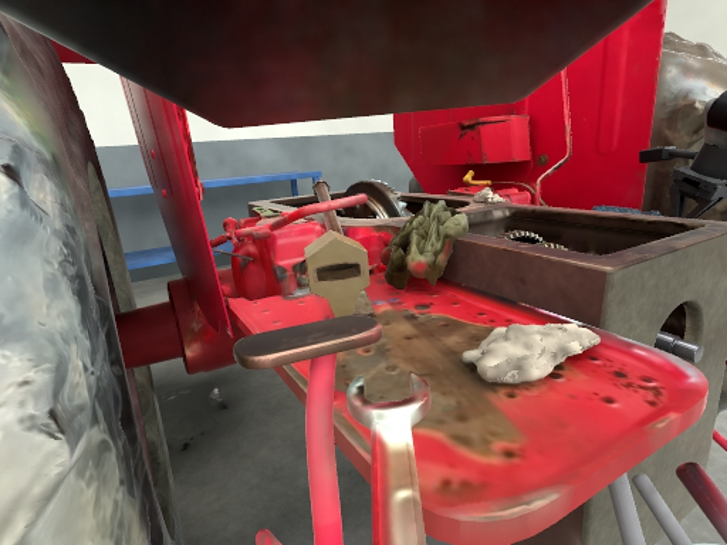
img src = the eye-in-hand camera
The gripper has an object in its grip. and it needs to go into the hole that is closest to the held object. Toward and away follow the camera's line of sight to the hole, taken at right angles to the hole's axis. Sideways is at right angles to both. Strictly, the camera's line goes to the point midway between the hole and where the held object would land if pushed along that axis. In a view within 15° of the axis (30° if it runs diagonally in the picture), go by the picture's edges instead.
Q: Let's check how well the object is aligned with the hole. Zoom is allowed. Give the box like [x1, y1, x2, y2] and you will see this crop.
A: [200, 135, 610, 545]
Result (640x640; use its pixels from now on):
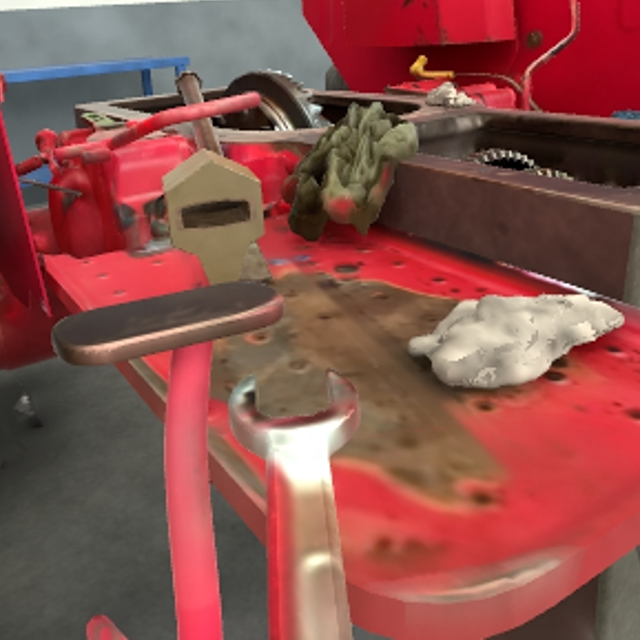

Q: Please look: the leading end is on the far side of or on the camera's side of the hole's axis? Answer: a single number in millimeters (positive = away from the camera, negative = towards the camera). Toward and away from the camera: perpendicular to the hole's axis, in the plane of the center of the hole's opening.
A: -4.7

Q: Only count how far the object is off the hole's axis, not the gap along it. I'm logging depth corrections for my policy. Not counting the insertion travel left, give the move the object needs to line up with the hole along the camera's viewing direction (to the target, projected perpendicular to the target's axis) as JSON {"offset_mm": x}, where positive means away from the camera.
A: {"offset_mm": 4.7}
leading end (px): [291, 380]
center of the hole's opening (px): [216, 214]
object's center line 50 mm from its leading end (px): [300, 505]
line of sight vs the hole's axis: 16°
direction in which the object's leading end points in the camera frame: [0.02, -0.30, 0.95]
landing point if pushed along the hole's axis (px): [211, 207]
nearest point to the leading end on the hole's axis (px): [300, 391]
